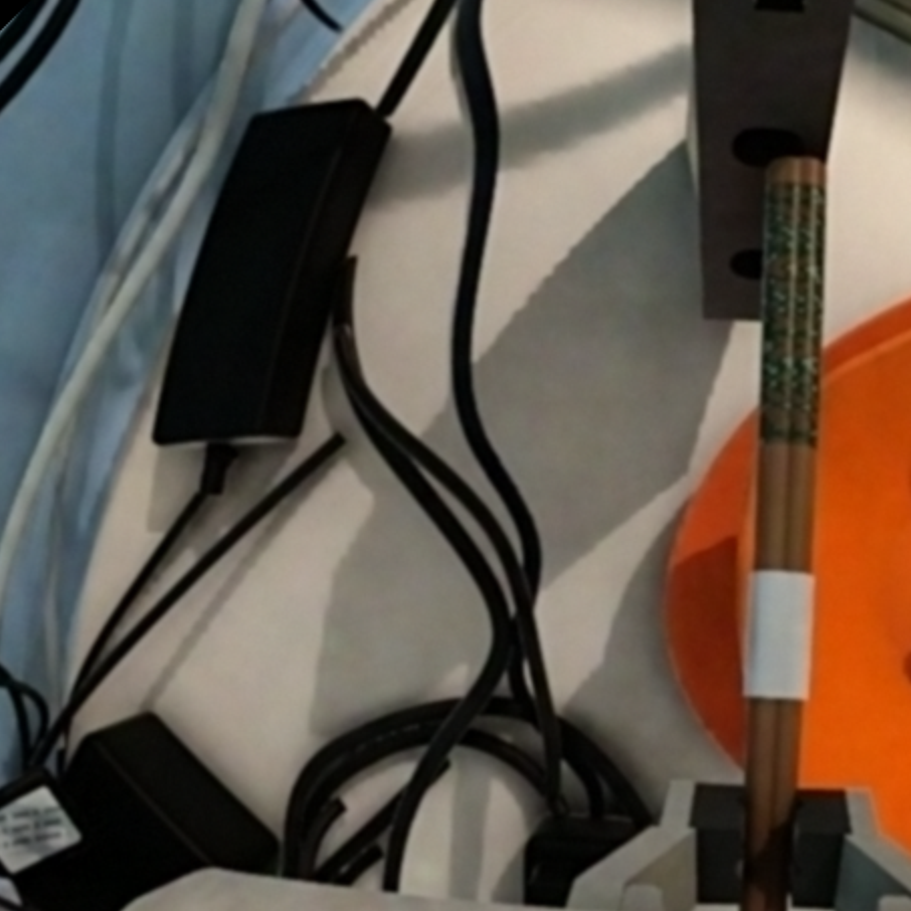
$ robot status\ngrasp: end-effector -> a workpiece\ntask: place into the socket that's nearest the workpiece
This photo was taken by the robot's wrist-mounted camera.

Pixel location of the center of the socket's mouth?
(768, 148)

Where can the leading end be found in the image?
(797, 168)

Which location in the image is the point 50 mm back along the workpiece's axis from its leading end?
(791, 344)

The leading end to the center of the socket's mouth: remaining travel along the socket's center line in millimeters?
5.4 mm

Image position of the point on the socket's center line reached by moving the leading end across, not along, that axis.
(767, 162)

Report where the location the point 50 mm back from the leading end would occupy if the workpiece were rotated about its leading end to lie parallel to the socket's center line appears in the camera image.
(793, 325)

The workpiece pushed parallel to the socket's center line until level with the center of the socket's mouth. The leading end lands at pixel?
(797, 155)

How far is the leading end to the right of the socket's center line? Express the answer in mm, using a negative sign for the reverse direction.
6.6

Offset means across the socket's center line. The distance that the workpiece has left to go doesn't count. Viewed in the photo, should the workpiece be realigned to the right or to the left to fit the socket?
Left

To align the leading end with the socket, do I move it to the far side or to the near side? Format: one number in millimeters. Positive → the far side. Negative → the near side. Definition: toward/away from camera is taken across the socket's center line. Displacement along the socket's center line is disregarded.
-1.7

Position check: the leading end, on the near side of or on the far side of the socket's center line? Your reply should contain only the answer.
far side

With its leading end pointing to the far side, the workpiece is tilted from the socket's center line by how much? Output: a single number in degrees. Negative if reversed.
-8.2

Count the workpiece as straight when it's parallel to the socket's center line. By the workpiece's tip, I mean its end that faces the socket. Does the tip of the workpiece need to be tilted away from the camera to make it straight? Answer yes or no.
yes

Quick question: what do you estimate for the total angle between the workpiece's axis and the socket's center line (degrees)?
8.2 degrees
